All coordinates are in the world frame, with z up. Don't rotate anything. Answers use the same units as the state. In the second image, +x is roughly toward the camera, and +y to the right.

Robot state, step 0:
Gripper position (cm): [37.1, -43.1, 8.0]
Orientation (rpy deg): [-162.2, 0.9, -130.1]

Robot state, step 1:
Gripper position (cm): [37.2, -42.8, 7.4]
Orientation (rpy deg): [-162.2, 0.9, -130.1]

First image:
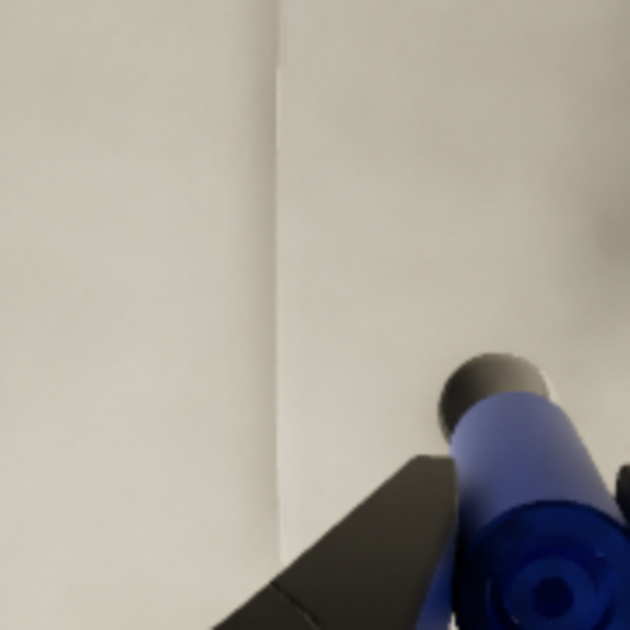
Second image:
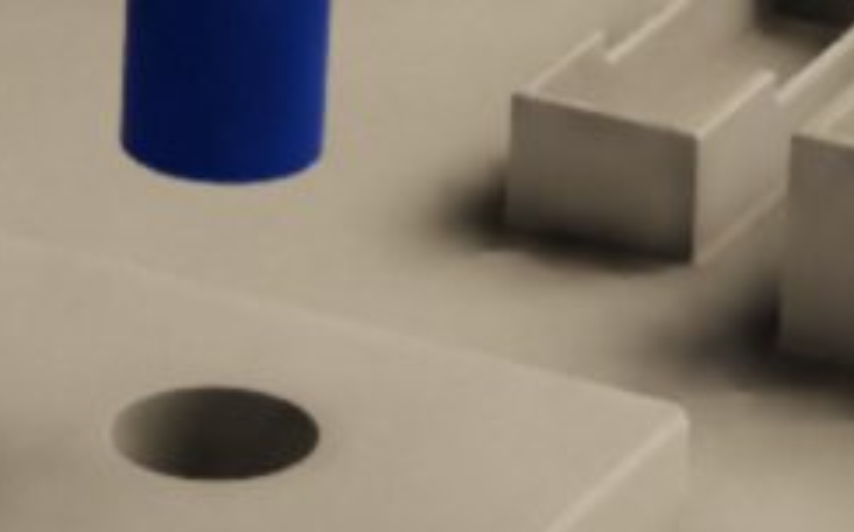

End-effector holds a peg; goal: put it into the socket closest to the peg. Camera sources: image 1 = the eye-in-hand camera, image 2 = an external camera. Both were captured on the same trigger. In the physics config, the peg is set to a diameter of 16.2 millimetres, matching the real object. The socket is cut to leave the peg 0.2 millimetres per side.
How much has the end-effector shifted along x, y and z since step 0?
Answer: [0.1, 0.3, -0.6]
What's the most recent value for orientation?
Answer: [-162.2, 0.9, -130.1]
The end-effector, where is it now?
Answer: [37.2, -42.8, 7.4]
